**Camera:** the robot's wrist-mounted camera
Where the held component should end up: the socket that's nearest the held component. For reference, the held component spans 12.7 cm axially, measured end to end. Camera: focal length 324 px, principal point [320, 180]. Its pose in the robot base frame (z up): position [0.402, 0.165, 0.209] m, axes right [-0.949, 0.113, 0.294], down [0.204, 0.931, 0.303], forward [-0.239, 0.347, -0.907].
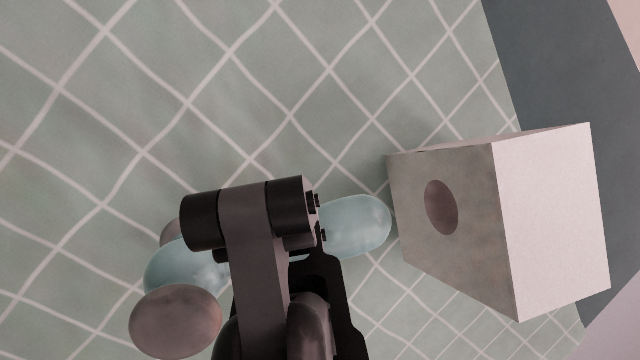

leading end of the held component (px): [389, 214]
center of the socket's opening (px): [439, 207]
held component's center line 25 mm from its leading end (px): [346, 227]
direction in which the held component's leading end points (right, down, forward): [0.95, -0.24, 0.20]
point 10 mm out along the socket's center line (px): [424, 211]
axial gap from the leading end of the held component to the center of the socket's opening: 0.0311 m
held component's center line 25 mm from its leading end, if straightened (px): [346, 225]
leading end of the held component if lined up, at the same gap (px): [390, 220]
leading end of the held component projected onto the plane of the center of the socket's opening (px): [437, 202]
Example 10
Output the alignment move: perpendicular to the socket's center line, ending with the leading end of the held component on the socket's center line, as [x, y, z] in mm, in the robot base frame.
[0.0, 2.5, 1.9]
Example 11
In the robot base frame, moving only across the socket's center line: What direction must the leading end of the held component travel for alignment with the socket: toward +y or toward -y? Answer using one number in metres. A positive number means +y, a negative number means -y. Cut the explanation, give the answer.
0.0025
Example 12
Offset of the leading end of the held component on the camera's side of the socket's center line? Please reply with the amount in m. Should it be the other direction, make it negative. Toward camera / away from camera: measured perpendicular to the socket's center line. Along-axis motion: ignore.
-0.0004
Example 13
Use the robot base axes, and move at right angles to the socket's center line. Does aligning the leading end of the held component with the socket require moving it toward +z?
yes
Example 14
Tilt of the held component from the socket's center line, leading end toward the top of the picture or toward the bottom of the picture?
up
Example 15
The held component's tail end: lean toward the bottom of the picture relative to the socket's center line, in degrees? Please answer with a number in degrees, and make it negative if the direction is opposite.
2
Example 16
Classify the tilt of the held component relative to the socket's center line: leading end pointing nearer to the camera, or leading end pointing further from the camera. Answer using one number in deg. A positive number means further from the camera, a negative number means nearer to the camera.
-3
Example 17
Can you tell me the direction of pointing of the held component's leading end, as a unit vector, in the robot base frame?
[-1.00, -0.05, 0.03]
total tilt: 3 degrees
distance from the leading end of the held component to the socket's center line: 0.0031 m
